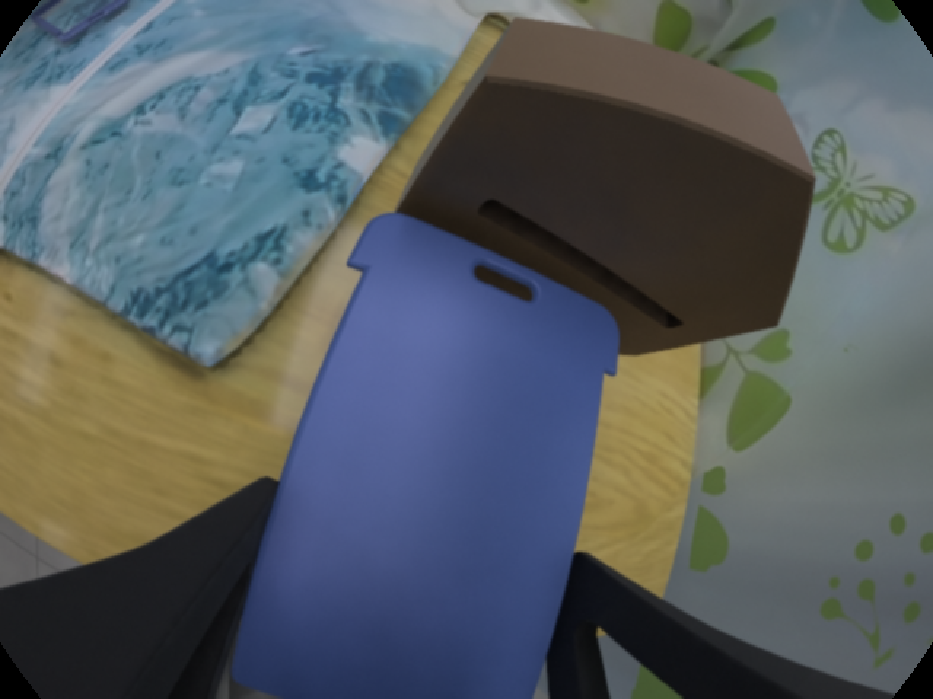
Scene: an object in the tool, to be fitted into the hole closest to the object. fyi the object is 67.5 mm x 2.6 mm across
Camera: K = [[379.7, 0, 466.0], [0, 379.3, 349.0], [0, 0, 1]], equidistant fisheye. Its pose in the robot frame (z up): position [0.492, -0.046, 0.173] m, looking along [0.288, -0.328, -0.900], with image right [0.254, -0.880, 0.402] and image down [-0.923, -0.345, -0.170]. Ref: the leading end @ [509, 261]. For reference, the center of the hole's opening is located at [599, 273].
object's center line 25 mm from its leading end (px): [486, 354]
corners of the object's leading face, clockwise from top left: [397, 208], [609, 307], [603, 311], [394, 215]
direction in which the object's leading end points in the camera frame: [0.25, -0.88, 0.41]
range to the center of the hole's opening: 10.2 cm
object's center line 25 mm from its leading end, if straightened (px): [484, 359]
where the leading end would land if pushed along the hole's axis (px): [515, 239]
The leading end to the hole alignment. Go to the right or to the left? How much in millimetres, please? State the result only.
22.6 mm right
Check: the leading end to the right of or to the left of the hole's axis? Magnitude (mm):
22.6 mm left
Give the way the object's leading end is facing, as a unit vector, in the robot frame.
[0.99, -0.05, -0.12]
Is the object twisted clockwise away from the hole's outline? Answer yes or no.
No
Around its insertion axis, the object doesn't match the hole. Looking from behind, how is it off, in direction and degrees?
Counter-clockwise by 8°
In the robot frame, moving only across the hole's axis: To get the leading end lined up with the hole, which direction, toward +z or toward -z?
+z
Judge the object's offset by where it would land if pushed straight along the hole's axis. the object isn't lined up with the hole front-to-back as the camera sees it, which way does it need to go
back, away from the camera
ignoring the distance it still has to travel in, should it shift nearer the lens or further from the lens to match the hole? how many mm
further from the lens, 8.1 mm
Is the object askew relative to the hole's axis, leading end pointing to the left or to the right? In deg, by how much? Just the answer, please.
1° left
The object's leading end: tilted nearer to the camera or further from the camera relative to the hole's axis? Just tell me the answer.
further
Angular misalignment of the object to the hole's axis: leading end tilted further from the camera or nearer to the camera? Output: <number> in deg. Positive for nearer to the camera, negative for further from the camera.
-7
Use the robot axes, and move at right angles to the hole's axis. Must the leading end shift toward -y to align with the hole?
yes
